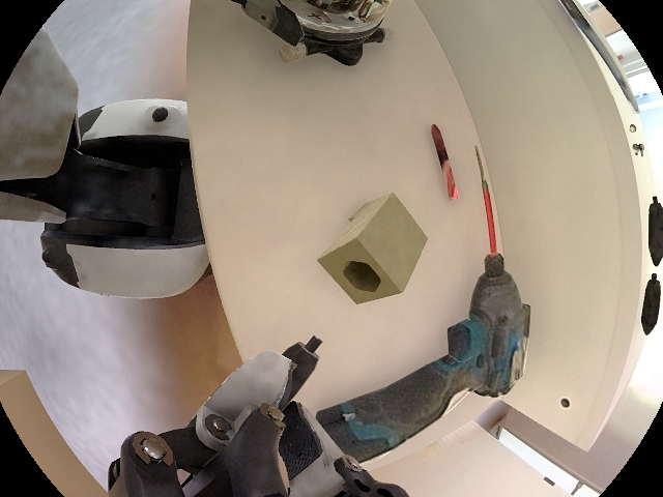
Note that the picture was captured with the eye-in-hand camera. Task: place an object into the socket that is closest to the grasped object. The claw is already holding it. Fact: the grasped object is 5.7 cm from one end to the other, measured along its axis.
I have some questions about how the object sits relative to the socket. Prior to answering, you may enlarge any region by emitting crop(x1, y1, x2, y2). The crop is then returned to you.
crop(260, 230, 400, 370)
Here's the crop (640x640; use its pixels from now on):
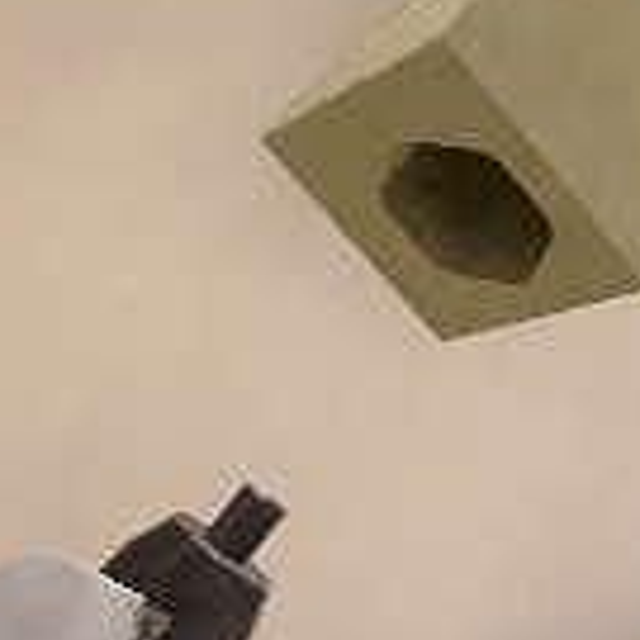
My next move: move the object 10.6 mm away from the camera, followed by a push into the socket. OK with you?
No. That move goes the wrong way. Swing the object's rear end 3° right and 28° toward the camera, pivoting on its leading end. Shift the object 10.6 mm toward the camera. Then slide it straight in.
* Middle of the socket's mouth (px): (463, 215)
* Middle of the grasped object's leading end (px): (267, 497)
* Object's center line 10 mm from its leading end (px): (205, 572)
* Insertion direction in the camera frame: [0.52, -0.58, 0.62]
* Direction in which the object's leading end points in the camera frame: [0.61, -0.77, 0.18]
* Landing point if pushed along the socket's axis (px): (433, 262)
